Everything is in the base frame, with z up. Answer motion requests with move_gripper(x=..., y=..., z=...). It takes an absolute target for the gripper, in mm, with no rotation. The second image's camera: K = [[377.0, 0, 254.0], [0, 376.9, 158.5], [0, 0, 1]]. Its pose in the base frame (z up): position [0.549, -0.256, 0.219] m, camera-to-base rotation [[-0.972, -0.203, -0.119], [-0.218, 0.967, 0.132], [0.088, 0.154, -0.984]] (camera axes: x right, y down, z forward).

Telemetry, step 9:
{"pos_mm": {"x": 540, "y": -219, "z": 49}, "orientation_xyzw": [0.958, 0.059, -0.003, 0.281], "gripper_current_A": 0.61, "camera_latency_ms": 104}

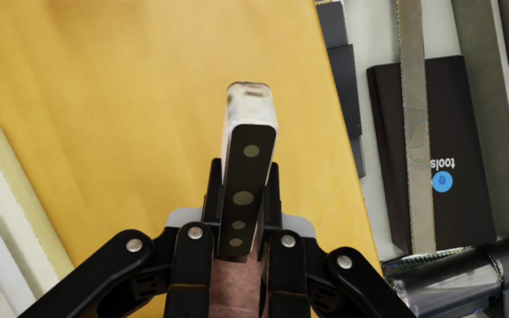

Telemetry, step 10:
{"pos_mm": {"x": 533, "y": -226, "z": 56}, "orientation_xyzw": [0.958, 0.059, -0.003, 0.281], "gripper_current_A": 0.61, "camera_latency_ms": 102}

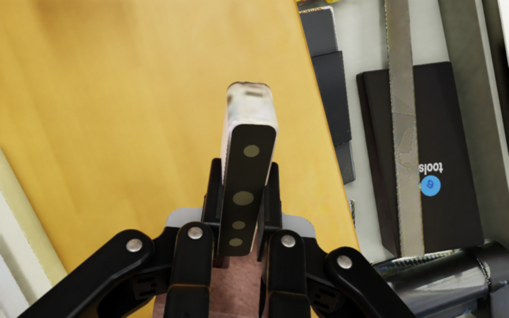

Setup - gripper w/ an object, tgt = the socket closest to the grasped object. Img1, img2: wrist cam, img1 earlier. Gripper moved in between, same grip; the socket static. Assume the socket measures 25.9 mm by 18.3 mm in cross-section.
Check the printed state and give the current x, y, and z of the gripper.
{"x": 533, "y": -226, "z": 56}
